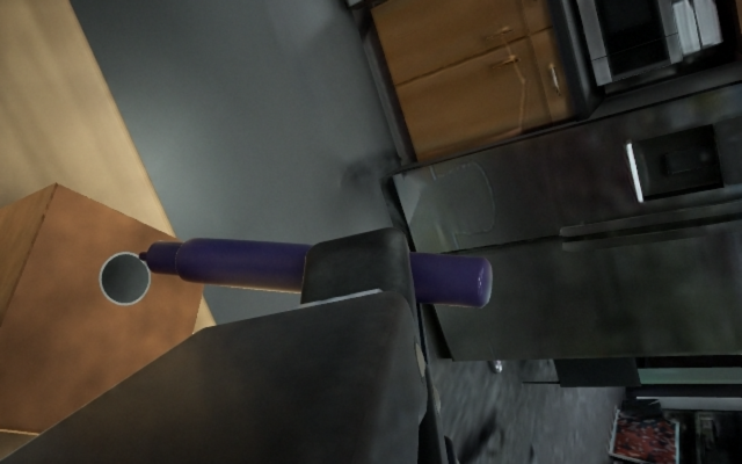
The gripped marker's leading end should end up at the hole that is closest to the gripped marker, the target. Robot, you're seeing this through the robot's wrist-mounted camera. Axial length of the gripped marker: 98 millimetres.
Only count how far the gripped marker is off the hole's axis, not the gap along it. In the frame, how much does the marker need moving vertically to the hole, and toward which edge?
5.4 mm, toward the bottom edge
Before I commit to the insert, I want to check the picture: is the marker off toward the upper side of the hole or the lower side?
It's off toward the upper side in the picture.
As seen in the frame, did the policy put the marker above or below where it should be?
Above
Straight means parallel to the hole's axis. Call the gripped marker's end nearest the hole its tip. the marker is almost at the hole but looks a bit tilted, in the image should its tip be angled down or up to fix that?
its tip should be angled down.
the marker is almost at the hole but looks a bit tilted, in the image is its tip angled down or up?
its tip is angled up.
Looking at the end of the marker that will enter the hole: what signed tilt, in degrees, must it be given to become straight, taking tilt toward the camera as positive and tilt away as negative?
-7°
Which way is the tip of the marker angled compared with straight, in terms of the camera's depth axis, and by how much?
Toward the camera, 7°
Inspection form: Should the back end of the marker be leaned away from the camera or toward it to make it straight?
The back end should be leaned 7° toward the camera.
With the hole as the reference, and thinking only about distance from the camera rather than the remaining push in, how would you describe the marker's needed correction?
Further from the camera
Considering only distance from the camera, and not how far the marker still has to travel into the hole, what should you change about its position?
Move it farther from the camera
